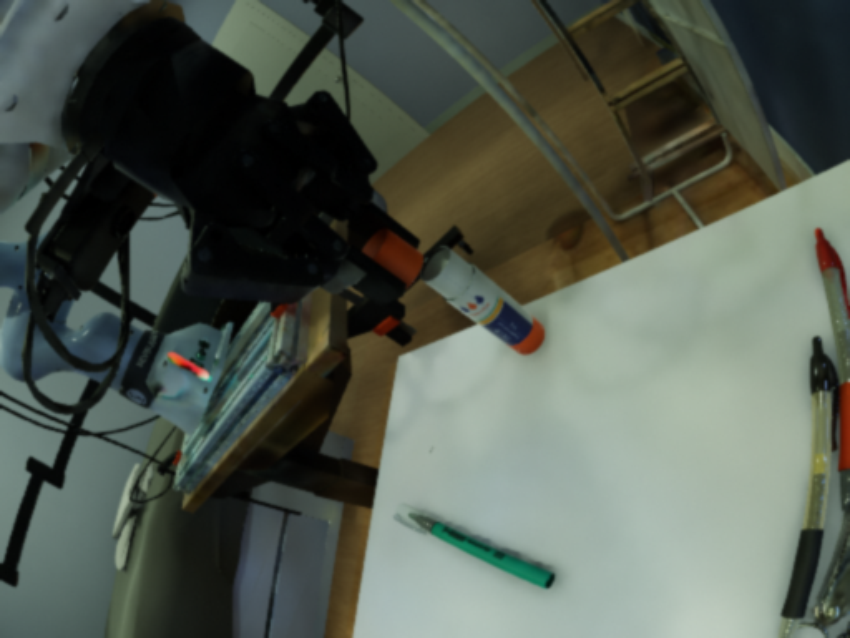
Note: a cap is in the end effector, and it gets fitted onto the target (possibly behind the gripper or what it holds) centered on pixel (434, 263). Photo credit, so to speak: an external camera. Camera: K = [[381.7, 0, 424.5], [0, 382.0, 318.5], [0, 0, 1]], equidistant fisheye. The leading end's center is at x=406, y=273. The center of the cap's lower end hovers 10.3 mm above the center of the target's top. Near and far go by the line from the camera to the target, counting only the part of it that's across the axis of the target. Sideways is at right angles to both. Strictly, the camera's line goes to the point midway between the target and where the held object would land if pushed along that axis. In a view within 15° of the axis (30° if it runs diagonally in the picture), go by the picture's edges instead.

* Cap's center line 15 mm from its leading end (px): x=386, y=258
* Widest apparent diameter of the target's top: 42 px
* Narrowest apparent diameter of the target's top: 20 px
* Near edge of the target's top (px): x=443, y=269
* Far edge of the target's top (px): x=426, y=258
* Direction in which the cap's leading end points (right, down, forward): [0.73, 0.47, 0.50]
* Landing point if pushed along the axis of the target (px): x=420, y=282
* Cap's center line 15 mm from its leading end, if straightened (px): x=386, y=258
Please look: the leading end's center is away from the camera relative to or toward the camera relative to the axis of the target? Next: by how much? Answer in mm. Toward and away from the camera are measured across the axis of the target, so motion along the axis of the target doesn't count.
0.5 mm away
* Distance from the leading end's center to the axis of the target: 13.6 mm
